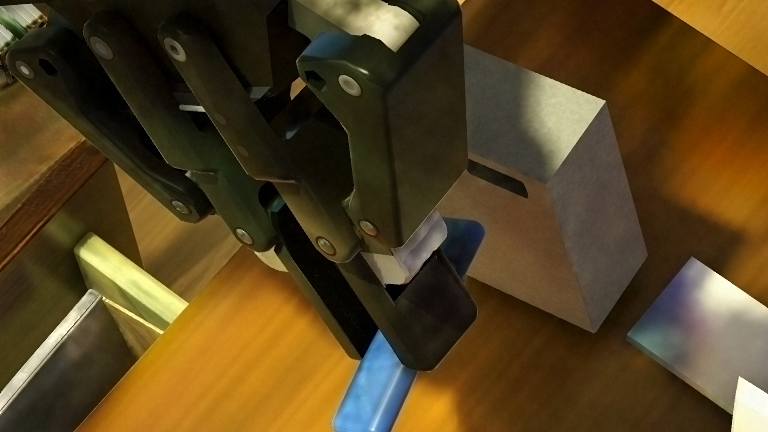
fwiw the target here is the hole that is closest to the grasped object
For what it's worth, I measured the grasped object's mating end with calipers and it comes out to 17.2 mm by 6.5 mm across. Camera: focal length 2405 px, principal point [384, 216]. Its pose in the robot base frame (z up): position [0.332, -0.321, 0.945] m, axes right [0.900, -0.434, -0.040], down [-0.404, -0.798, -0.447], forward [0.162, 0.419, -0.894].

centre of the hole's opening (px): [495, 177]
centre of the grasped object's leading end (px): [461, 220]
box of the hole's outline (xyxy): [460, 154, 530, 200]

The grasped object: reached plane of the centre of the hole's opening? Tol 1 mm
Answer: no
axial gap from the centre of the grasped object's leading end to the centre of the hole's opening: 13.6 mm
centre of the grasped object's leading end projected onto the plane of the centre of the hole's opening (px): [493, 176]

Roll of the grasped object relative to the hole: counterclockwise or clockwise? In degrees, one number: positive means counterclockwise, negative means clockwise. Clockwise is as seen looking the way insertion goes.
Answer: 27.2

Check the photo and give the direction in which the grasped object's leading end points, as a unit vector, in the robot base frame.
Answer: [0.79, 0.60, 0.13]

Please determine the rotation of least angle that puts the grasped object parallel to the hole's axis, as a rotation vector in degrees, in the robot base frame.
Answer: [-4, 6, -7]

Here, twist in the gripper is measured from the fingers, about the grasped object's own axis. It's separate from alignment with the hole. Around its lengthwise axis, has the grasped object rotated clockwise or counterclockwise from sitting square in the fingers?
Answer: counterclockwise

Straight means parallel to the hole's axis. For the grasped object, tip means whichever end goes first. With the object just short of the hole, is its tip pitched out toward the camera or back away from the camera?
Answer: Out toward the camera

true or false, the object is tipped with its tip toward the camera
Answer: true

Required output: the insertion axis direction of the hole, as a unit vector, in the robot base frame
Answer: [0.86, 0.51, 0.00]

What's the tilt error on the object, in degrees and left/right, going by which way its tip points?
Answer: 8.7° left

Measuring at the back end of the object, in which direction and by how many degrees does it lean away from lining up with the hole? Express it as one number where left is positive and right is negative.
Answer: -8.7°
